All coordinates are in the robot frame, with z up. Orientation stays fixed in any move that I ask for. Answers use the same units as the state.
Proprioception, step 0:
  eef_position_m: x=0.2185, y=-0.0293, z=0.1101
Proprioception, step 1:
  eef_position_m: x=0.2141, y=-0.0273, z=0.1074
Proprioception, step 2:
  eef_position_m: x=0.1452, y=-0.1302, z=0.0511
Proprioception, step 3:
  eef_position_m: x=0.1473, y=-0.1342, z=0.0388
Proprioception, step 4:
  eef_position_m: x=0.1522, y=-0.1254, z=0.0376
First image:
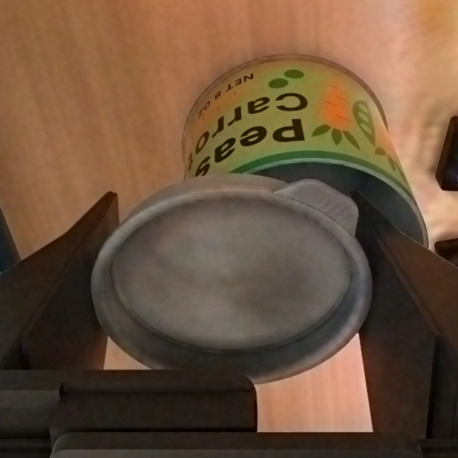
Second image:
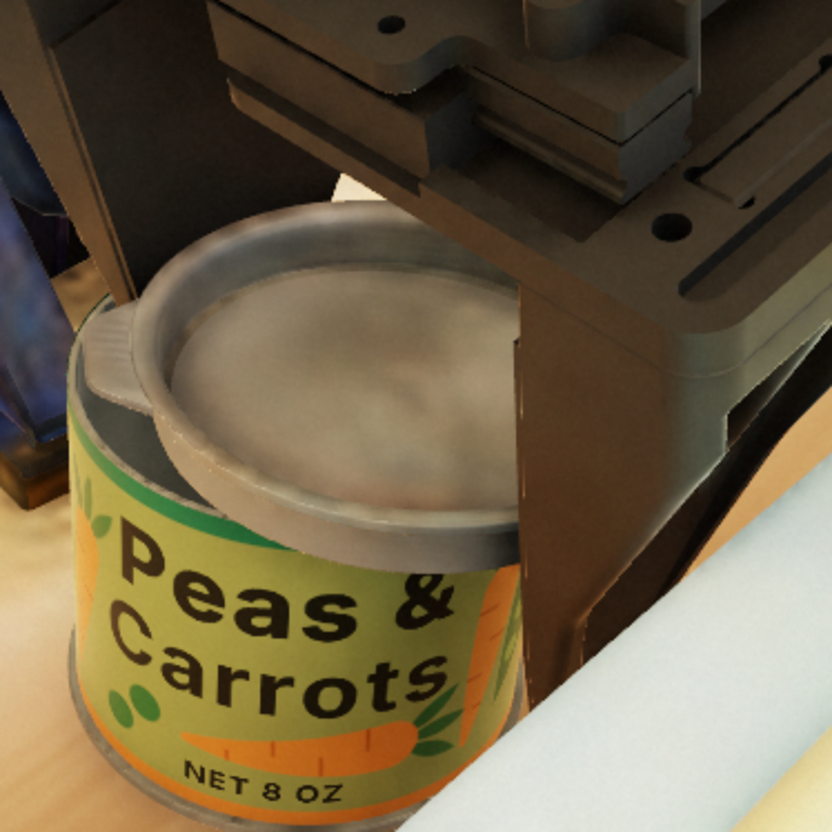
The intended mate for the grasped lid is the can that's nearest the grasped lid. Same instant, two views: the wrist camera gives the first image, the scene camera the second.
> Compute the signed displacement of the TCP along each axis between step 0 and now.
x=-0.0663, y=-0.0961, z=-0.0725

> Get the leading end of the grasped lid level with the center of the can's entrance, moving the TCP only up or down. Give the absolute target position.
x=0.1522, y=-0.1254, z=0.0317
